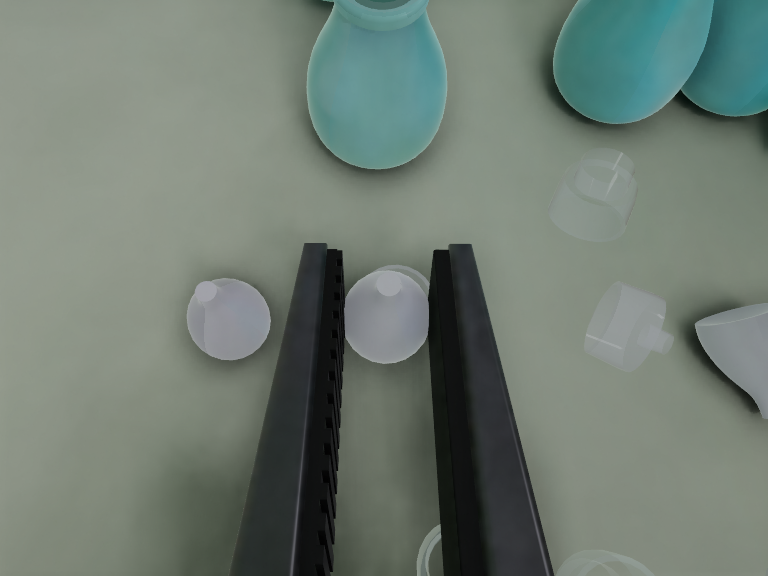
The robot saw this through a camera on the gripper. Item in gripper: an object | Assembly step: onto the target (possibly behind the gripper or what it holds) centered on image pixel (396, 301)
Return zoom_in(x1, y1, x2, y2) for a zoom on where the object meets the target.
zoom_in(270, 210, 480, 420)
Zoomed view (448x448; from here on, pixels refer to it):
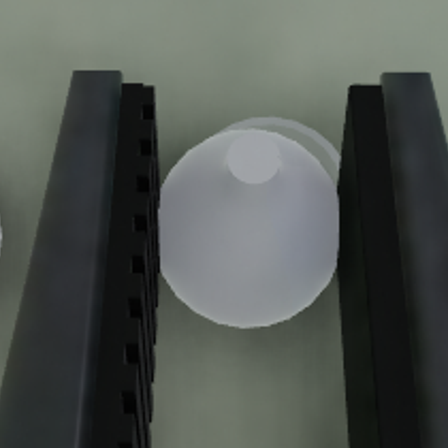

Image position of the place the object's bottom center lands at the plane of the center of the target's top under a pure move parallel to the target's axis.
[244, 253]

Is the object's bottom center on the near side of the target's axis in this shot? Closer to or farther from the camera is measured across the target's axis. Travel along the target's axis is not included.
yes

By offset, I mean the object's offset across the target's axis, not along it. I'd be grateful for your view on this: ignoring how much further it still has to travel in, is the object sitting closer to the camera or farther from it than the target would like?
closer

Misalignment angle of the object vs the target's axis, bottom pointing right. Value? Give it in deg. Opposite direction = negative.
0.8

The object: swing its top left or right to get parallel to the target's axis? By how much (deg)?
right, 0.8 degrees

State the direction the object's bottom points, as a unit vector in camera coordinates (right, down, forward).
[-0.02, 0.32, 0.95]

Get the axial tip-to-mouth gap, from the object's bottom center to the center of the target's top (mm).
6.9 mm

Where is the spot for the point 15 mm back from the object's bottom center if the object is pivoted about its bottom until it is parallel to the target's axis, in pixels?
[253, 195]

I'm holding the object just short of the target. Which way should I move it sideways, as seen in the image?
Right.

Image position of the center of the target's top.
[269, 194]

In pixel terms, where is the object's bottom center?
[247, 237]

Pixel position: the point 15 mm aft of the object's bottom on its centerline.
[251, 195]
